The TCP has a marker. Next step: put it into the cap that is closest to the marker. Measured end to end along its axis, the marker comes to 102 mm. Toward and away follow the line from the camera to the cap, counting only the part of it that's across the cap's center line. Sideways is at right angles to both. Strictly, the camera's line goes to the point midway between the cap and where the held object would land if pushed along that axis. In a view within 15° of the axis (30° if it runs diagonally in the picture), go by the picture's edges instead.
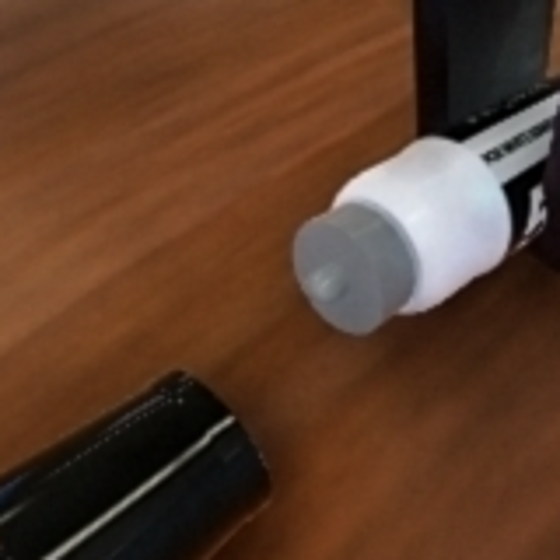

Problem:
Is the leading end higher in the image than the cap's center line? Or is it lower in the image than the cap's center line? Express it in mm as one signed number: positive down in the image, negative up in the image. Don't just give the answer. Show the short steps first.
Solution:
Leading end at (310, 295), cap at (217, 437)
Gap along the axis ≈ 15.4 mm
Pushed straight in, it lands at (190, 380)
Its miss has a component of 61.5 px up in the image
Scale that way ≈ 10.95 px/mm
Offset = 61.5 / 10.95 = 5.6 mm
Answer: -5.6
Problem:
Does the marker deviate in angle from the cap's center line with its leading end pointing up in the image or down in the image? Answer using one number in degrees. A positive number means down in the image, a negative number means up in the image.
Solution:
-2
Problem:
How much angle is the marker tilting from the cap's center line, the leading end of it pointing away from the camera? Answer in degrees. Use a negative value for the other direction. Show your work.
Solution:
Leading end at (310, 295)
30 mm back along its center line: (483, 187)
If it were straight, that would be at (488, 173)
The difference has a component of 11.4 px farther from the camera
At about 5.66 px/mm, that's 11.4 / 5.66 = 2.0 mm
Its back end leans asin(2.0 / 30) = 4° that way, so its leading end points closer to the camera
Answer: -4
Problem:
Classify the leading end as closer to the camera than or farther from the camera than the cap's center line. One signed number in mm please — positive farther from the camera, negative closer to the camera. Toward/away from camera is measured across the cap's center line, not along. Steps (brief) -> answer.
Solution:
Leading end at (310, 295), cap at (217, 437)
Gap along the axis ≈ 15.4 mm
Pushed straight in, it lands at (190, 380)
Its miss has a component of 12.0 px closer to the camera
Scale that way ≈ 3.41 px/mm
Offset = 12.0 / 3.41 = 3.5 mm
Answer: -3.5
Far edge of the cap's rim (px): (199, 448)
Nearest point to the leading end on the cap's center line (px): (329, 350)
